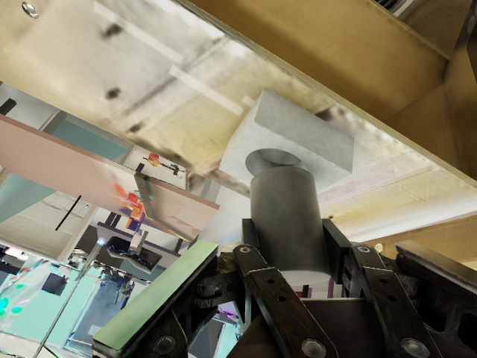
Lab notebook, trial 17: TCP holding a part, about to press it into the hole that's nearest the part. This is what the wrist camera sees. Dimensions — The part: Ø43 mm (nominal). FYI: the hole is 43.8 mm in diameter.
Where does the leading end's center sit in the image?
[281, 183]
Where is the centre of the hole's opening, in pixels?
[275, 168]
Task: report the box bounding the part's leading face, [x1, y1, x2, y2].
[250, 165, 314, 198]
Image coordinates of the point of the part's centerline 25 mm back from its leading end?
[285, 218]
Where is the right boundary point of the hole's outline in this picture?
[306, 175]
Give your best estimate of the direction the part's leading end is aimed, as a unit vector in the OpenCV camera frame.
[0.01, -0.85, 0.52]
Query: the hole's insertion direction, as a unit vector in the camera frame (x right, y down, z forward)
[0.27, -0.82, 0.51]
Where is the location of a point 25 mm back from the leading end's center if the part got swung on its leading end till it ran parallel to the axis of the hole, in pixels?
[274, 216]
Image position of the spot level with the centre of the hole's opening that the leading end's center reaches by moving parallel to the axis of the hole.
[284, 170]
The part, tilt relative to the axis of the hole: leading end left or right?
left
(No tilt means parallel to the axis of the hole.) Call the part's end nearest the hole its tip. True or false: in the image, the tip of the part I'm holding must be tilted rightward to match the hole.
True
